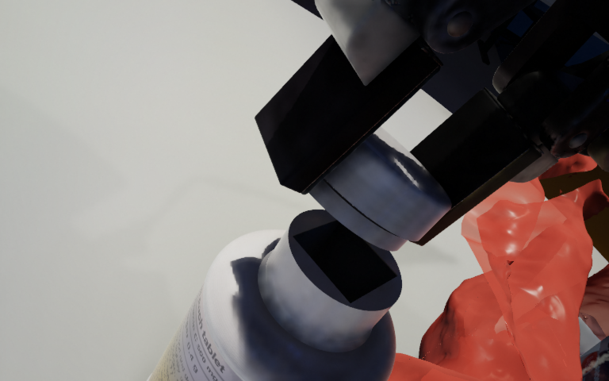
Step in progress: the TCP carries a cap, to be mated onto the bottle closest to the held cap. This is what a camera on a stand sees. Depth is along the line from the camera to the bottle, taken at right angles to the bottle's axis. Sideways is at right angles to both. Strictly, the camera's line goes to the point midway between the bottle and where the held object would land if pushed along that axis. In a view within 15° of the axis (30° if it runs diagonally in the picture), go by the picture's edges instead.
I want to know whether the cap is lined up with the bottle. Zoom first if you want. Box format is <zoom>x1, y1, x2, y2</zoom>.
<zoom>160, 51, 490, 381</zoom>
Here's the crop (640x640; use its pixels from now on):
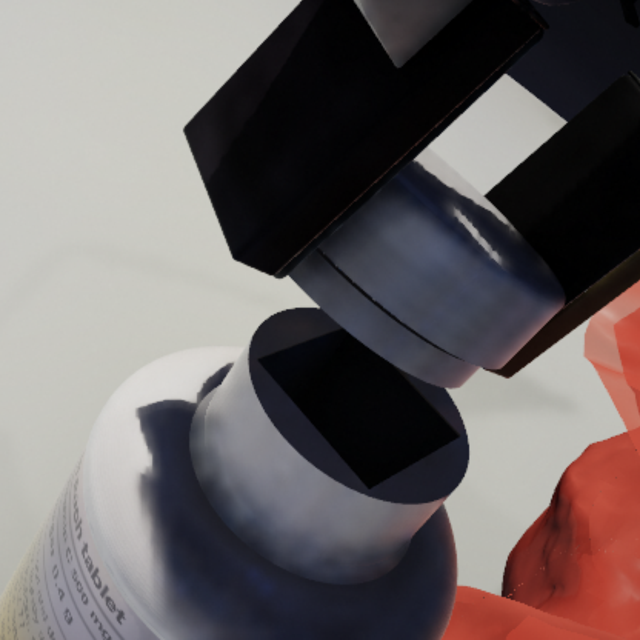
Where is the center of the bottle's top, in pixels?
[361, 398]
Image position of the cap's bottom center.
[355, 279]
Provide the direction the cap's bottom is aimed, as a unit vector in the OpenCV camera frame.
[-0.63, 0.72, 0.30]
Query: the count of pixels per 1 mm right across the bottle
8.0
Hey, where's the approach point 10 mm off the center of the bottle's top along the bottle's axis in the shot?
[402, 345]
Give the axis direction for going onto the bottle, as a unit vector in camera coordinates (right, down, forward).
[-0.45, 0.71, 0.54]
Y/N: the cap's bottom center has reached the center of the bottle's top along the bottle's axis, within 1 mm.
no
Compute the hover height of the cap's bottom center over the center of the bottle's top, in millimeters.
12.4 mm
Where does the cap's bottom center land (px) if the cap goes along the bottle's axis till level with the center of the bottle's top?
[308, 347]
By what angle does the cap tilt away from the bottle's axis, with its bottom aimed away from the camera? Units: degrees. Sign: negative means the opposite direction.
-16.3
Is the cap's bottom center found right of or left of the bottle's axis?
left
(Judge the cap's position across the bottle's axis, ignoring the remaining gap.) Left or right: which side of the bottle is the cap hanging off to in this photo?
left
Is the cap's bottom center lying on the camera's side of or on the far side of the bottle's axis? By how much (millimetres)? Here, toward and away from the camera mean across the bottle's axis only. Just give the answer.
far side, 2.0 mm
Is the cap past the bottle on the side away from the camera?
Yes
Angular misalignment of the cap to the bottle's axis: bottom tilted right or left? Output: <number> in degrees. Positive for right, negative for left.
-6.5
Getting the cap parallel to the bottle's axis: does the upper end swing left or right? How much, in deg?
left, 6.5°
